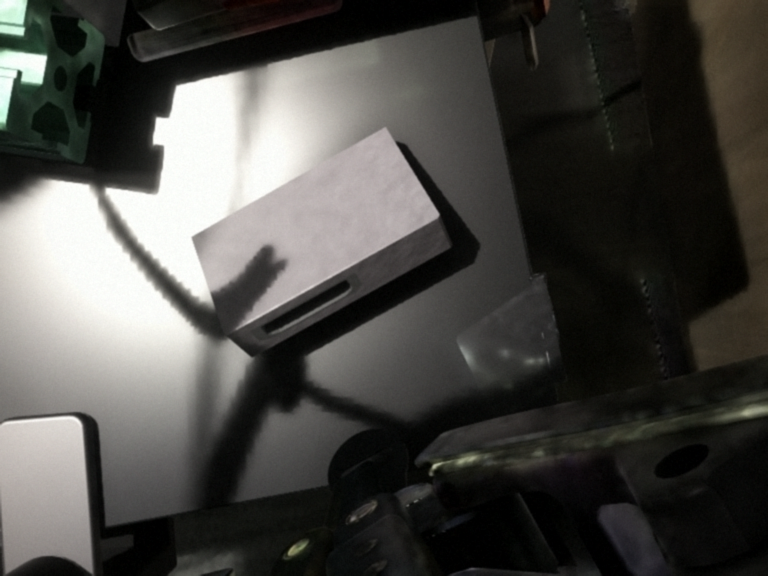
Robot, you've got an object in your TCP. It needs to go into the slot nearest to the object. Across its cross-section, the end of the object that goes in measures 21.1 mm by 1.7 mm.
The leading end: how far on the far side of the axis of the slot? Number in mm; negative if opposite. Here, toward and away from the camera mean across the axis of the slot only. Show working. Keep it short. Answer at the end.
Leading end at [355, 435], slot at [307, 308]
Gap along the axis ≈ 33.1 mm
Pushed straight in, it lands at [312, 334]
Its miss has a component of 25.6 px further from the camera
Scale that way ≈ 1.97 px/mm
Offset = 25.6 / 1.97 = 13.0 mm
Answer: +13.0
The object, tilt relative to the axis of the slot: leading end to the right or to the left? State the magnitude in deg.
right, 1°
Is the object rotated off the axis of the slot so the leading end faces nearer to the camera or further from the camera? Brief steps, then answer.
Leading end at [355, 435]
10 mm back along its center line: [367, 464]
If it were straight, that would be at [370, 469]
The difference has a component of 3.9 px nearer to the camera
At about 1.47 px/mm, that's 3.9 / 1.47 = 2.7 mm
Its tail end leans asin(2.7 / 10) = 16° that way, so its leading end points further from the camera
Answer: further
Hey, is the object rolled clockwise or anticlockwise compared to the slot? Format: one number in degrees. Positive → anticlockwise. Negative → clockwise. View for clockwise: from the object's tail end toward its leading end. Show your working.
Across its leading end, its midline runs from [337, 444] to [373, 425]
Matched to the slot, that would run from [337, 445] to [373, 424]
So it's rolled about 2° clockwise
Answer: -2
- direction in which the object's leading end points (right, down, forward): [-0.32, -0.59, 0.74]
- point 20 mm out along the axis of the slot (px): [333, 369]
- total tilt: 15°
